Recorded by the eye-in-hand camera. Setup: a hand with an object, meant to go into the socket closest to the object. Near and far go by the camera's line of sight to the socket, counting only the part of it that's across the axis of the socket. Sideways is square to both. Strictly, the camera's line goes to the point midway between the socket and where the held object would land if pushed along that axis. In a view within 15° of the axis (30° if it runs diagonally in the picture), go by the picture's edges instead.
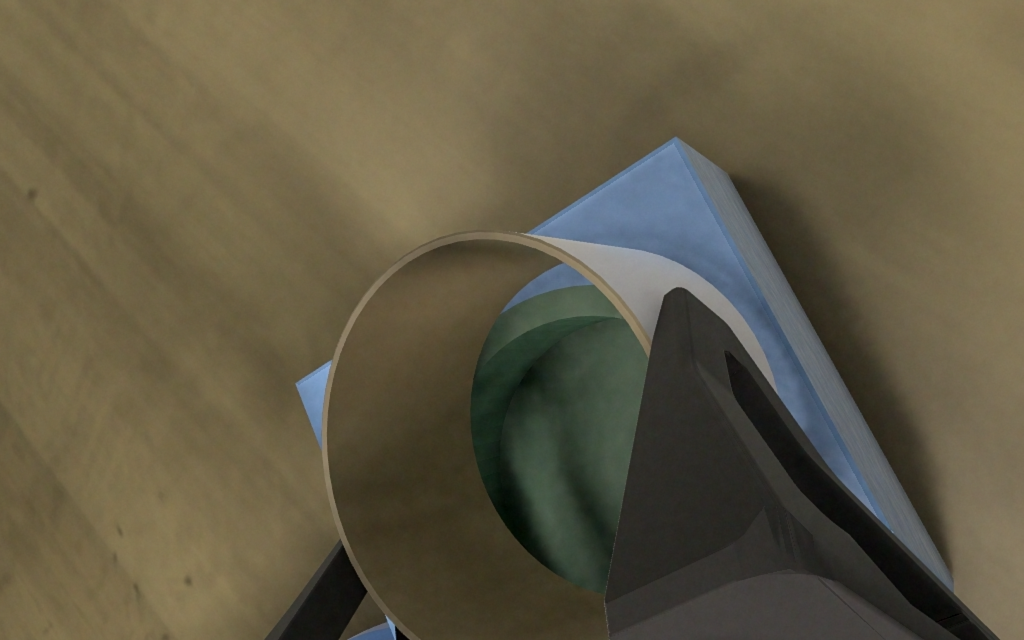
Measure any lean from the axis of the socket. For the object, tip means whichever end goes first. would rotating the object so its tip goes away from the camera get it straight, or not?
yes
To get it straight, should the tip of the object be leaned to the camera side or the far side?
Lean it 7° to the far side.
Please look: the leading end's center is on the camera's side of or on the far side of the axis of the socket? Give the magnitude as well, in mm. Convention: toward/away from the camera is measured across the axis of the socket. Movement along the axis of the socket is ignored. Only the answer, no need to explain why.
camera's side, 11 mm
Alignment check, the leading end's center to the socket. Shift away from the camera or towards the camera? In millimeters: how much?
away, 11 mm
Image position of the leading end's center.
[605, 424]
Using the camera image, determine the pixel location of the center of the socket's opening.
[591, 487]
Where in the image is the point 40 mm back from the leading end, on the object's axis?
[501, 448]
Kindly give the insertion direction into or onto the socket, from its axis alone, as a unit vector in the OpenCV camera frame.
[0.47, 0.01, 0.88]
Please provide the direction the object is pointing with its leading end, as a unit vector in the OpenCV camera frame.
[0.57, -0.01, 0.82]
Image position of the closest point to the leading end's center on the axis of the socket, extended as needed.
[581, 491]
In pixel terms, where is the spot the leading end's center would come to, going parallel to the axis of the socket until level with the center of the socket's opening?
[614, 422]
